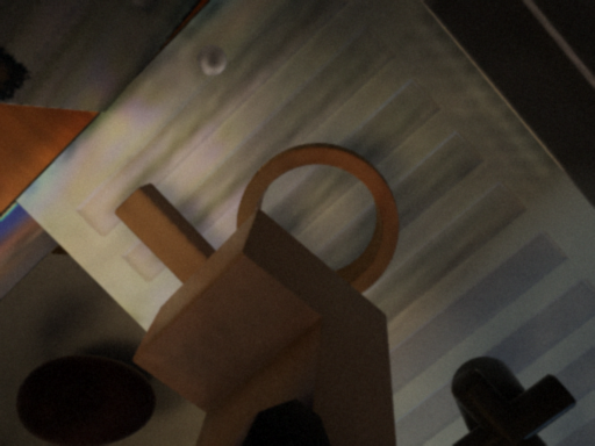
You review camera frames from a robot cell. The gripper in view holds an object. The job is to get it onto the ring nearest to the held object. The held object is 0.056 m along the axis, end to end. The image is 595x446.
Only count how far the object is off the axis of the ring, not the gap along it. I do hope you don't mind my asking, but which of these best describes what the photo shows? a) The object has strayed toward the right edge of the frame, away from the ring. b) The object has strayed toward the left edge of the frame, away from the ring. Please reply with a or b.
b

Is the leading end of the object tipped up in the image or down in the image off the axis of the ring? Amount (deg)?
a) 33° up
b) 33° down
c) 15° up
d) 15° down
c

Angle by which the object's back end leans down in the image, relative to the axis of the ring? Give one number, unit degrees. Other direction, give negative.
15

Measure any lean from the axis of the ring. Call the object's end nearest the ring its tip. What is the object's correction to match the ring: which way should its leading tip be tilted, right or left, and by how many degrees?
Left, 3 degrees

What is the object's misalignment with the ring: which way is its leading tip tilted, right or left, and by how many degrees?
Right, 3 degrees

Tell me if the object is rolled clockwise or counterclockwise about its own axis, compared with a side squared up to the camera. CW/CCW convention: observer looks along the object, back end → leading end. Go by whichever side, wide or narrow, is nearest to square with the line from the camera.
clockwise

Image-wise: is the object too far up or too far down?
Too far down

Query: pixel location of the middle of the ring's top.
[317, 228]

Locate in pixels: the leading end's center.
[271, 310]

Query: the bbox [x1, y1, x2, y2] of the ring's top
[235, 146, 399, 305]

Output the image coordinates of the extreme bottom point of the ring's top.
[316, 306]

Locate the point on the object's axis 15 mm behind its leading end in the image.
[257, 367]

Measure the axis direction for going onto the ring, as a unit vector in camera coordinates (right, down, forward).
[0.05, -0.20, 0.98]

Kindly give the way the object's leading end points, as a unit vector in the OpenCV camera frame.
[0.10, -0.45, 0.89]

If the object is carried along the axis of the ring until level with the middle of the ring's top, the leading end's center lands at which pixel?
[286, 254]

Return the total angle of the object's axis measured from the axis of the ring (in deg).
15
